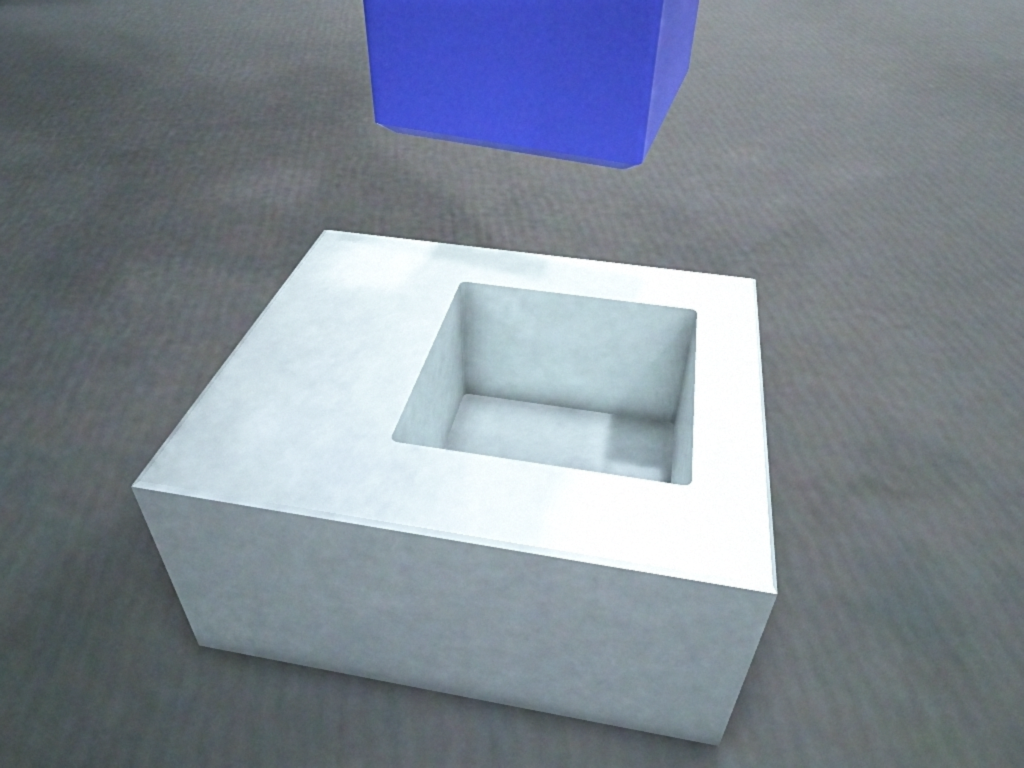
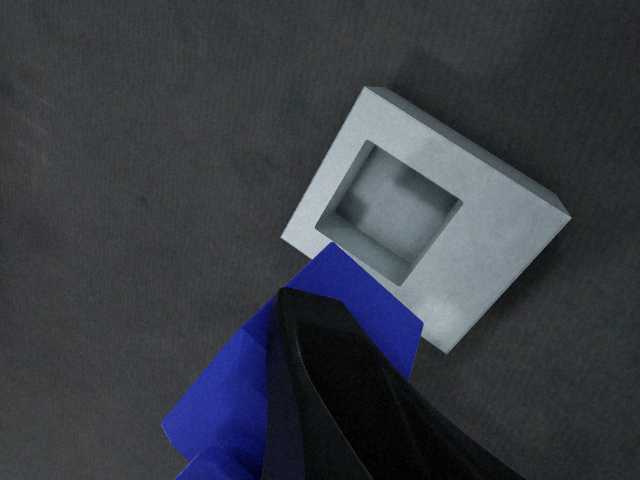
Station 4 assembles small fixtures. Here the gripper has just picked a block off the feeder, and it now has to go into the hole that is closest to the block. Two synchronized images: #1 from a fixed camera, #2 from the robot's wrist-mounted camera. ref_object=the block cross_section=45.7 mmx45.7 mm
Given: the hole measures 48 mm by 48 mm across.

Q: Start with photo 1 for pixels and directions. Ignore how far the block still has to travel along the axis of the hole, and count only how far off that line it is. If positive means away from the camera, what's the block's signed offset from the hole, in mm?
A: +33 mm
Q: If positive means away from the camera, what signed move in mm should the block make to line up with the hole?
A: -33 mm
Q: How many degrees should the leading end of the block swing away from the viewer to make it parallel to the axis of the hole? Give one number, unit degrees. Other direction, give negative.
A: 0
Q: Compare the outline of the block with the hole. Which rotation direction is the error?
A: Clockwise
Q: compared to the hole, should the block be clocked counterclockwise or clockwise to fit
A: counterclockwise
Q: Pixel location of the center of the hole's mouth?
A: [559, 368]
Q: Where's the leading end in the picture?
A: [542, 104]
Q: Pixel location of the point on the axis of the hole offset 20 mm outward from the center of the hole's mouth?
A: [565, 273]
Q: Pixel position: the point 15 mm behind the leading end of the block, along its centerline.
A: [546, 17]
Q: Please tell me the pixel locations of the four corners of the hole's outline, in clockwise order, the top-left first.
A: [460, 281], [697, 309], [691, 486], [389, 441]
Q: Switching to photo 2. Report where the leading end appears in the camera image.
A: [342, 317]
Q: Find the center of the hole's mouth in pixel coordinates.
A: [383, 216]
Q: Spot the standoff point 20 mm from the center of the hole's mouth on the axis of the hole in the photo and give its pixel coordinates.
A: [373, 228]
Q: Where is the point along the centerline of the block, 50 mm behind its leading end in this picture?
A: [292, 394]
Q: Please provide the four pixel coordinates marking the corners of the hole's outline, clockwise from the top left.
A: [366, 138], [464, 202], [399, 287], [313, 227]
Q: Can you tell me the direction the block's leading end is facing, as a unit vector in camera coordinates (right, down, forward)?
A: [0.34, -0.30, 0.89]
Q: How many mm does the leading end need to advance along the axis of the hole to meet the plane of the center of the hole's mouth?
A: 35 mm
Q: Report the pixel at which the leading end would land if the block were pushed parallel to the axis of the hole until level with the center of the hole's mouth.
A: [364, 282]
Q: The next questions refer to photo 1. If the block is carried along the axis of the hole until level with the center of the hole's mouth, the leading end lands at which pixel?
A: [535, 268]
